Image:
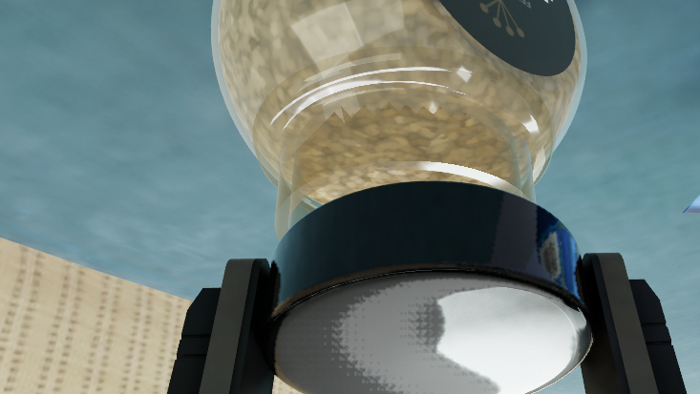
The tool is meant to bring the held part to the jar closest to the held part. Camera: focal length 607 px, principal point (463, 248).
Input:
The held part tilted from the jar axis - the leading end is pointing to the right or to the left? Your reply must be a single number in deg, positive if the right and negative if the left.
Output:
0
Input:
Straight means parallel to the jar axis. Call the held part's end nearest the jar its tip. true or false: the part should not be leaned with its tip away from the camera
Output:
true
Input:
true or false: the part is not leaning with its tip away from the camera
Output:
false
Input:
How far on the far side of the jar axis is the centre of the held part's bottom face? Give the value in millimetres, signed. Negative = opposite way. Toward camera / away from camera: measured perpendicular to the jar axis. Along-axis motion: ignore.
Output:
-5.4
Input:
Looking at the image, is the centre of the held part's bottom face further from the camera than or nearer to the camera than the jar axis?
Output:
nearer
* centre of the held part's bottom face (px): (428, 280)
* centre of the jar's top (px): (409, 234)
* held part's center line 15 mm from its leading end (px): (430, 341)
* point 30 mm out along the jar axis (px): (411, 358)
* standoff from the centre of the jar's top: 14.2 mm
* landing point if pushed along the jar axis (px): (426, 223)
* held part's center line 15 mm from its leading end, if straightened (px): (431, 346)
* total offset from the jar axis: 6.8 mm
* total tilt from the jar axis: 9°
